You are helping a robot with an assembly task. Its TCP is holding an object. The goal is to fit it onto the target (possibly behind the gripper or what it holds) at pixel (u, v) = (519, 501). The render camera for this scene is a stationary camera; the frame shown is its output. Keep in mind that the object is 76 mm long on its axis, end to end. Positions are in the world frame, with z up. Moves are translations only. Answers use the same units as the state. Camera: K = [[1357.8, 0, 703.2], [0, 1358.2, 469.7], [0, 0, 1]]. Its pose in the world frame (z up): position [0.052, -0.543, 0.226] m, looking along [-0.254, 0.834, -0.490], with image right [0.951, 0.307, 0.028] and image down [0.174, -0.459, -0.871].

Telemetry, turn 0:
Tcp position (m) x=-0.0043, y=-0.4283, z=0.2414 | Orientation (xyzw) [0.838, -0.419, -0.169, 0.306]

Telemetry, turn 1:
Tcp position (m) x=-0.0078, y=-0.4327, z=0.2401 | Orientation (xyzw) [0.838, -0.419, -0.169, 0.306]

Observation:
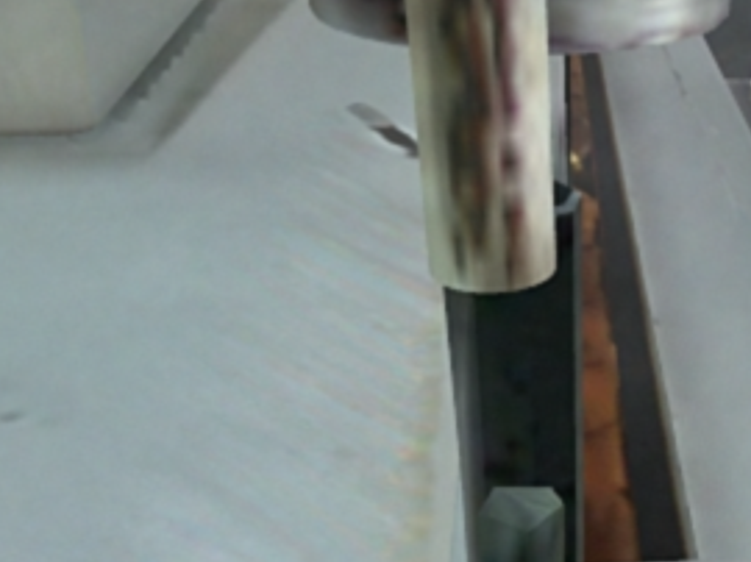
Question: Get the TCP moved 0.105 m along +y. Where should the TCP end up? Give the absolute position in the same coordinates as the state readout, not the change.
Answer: x=-0.0078, y=-0.3277, z=0.2401

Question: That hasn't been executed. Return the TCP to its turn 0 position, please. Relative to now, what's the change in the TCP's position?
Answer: x=0.0035, y=0.0044, z=0.0013
